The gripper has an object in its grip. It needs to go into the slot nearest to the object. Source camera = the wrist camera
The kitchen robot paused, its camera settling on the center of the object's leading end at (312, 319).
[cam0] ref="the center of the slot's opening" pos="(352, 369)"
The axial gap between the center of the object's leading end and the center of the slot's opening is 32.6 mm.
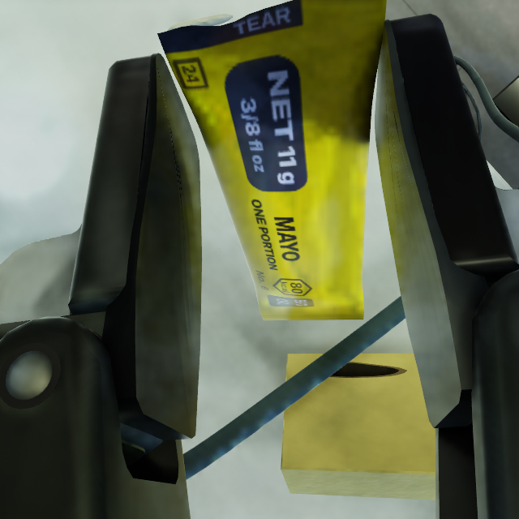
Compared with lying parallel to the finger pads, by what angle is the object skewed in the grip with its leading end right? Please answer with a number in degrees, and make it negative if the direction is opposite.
0

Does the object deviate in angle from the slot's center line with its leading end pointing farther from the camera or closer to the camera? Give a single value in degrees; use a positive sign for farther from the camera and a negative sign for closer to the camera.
10

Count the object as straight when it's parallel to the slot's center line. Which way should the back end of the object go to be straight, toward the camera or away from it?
Away from the camera, by 10°.

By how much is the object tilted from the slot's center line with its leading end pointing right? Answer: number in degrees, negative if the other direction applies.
-1

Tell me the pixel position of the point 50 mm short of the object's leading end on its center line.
(299, 225)

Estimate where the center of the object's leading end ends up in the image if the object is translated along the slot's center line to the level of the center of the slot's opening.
(320, 371)

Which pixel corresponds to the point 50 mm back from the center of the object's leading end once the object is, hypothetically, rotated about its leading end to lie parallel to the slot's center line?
(294, 193)
